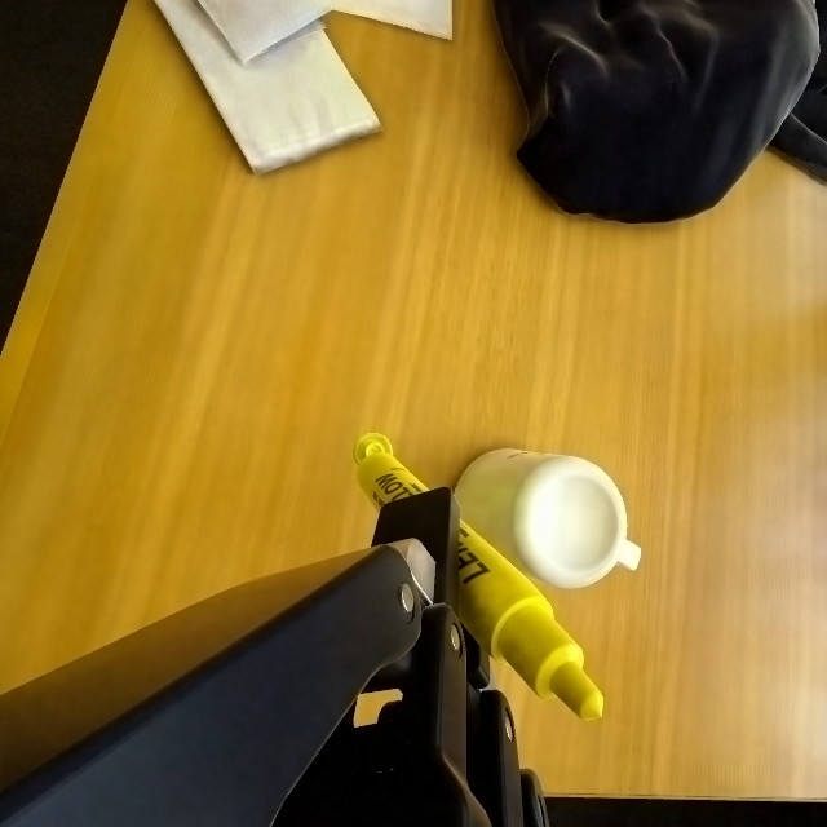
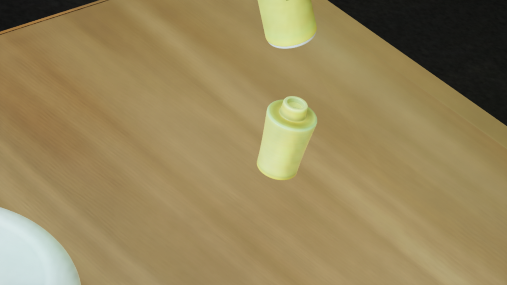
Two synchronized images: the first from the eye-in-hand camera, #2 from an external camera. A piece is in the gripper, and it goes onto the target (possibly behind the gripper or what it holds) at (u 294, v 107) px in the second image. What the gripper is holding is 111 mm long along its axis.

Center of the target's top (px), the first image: (373, 451)
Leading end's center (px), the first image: (376, 472)
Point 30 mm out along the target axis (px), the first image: (382, 448)
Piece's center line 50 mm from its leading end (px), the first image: (432, 532)
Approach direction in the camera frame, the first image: [-0.21, 0.14, 0.97]
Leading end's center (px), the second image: (291, 35)
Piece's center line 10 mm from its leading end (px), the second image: (286, 11)
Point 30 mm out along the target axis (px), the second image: (315, 38)
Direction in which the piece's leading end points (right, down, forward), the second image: [0.20, 0.80, 0.57]
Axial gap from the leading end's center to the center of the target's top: 25 mm
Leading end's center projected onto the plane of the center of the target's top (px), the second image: (275, 92)
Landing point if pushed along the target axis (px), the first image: (369, 472)

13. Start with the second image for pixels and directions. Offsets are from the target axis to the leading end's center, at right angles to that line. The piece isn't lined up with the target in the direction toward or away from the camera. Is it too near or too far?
Too far

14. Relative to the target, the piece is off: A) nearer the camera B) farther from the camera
B

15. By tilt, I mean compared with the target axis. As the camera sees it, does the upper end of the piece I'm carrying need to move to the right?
Yes
